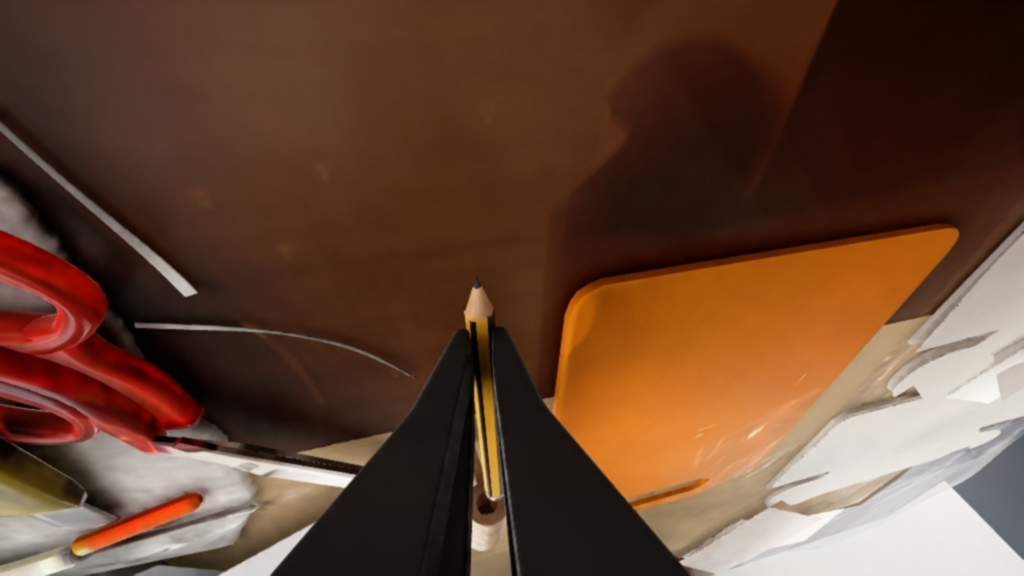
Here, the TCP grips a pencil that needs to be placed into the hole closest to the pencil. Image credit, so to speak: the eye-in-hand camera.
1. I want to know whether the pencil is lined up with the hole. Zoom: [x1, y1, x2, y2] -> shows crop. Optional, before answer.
[450, 440, 550, 540]
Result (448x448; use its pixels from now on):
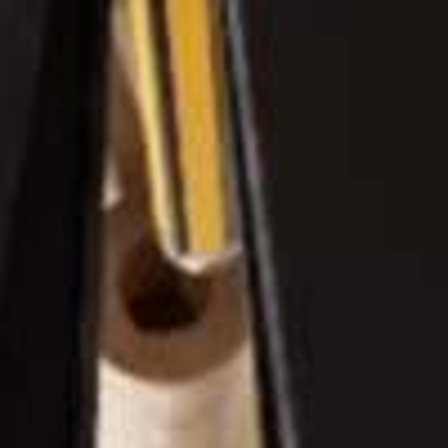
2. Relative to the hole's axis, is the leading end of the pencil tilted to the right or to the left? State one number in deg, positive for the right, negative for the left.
8
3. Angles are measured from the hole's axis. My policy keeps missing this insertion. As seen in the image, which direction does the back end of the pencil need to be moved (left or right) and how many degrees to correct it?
Right, 8 degrees
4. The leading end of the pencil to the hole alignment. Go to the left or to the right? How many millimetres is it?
left, 2 mm
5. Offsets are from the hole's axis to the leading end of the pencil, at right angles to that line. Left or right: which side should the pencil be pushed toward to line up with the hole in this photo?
left
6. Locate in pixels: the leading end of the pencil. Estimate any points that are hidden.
(202, 238)
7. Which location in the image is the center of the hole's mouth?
(166, 281)
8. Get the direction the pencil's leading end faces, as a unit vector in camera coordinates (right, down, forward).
[0.02, 0.78, 0.62]
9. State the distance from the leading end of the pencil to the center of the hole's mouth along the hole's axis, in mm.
9 mm
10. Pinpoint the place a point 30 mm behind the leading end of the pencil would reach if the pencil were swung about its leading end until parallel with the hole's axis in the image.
(241, 42)
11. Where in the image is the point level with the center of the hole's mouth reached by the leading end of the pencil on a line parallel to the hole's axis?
(192, 286)
